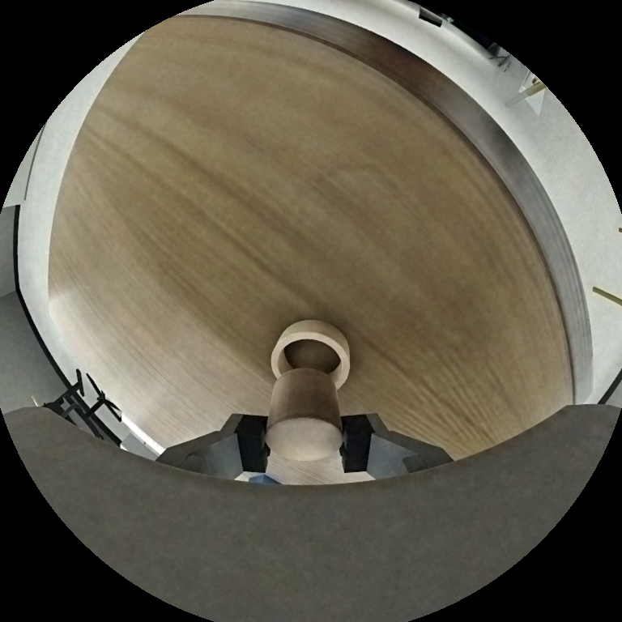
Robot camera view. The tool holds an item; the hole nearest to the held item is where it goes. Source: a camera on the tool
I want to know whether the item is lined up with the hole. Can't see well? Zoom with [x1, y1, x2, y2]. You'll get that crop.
[220, 320, 400, 500]
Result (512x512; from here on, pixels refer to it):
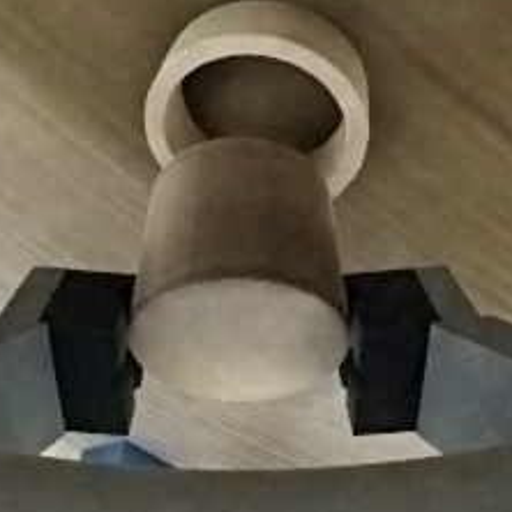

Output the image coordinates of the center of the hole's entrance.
(254, 136)

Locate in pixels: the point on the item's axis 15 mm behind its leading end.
(240, 272)

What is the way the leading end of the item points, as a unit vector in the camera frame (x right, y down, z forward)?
[-0.01, -0.37, 0.93]

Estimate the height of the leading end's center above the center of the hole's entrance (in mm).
14

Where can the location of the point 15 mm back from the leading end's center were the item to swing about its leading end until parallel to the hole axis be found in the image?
(225, 271)

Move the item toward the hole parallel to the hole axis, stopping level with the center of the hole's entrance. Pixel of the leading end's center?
(252, 154)

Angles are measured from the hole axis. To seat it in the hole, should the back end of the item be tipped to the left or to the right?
left

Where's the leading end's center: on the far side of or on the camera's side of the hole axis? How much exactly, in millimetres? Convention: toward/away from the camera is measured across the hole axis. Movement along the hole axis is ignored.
4 mm to the far side
